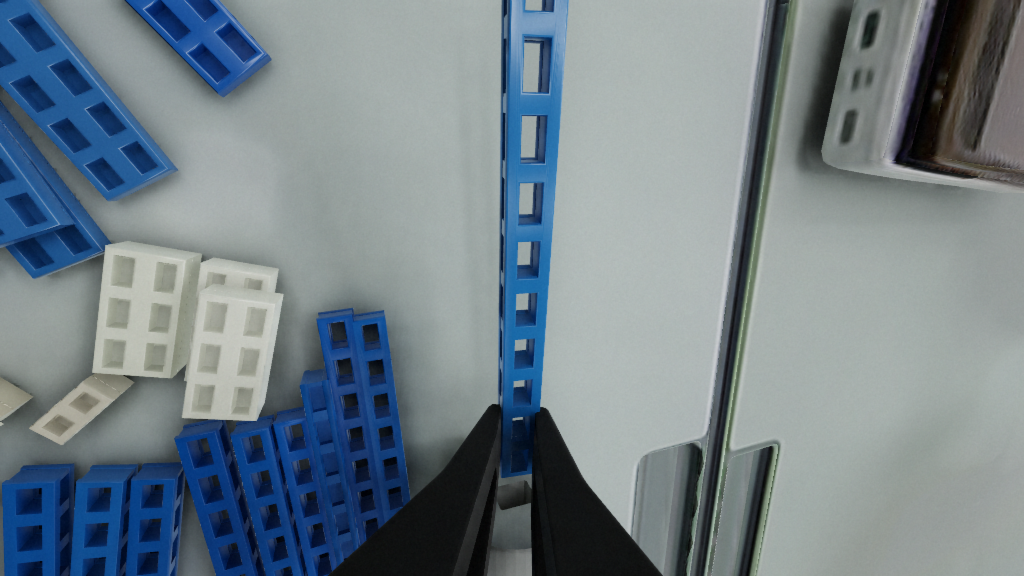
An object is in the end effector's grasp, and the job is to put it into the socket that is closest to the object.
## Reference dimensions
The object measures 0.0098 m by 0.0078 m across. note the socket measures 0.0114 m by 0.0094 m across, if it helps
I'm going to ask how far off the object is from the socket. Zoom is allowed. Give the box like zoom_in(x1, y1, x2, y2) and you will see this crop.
zoom_in(380, 316, 640, 576)
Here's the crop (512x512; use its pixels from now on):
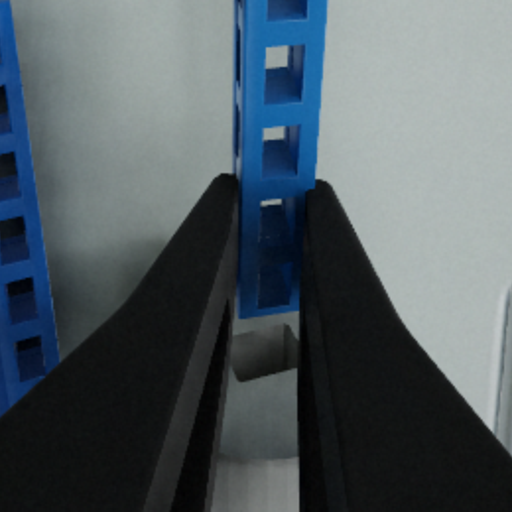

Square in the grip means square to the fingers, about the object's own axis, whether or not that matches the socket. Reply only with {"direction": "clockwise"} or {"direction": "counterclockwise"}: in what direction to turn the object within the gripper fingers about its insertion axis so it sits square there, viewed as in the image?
{"direction": "clockwise"}

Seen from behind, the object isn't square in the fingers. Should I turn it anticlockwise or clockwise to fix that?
clockwise

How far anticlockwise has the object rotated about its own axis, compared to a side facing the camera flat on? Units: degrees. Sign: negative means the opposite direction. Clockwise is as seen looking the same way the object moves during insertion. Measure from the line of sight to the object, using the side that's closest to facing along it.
13

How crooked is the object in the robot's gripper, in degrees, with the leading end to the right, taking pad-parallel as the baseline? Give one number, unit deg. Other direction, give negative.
0

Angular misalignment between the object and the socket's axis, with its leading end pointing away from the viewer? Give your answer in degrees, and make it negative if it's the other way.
13

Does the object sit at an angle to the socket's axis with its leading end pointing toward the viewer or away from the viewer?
Away

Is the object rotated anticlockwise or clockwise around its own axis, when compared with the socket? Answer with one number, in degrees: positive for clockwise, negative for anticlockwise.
9

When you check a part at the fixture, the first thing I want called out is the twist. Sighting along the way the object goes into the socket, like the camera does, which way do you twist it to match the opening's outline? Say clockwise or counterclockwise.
counterclockwise

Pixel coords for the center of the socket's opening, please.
[264, 351]

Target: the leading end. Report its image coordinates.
[267, 293]

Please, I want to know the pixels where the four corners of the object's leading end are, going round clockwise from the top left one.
[230, 275], [295, 267], [307, 311], [238, 321]

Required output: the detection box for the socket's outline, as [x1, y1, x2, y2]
[219, 322, 311, 383]

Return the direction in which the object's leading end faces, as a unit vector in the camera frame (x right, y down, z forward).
[-0.02, 0.90, 0.44]

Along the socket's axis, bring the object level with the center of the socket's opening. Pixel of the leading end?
[266, 366]

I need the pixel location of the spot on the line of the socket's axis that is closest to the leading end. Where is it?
[266, 279]

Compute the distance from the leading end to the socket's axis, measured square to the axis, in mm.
3.0
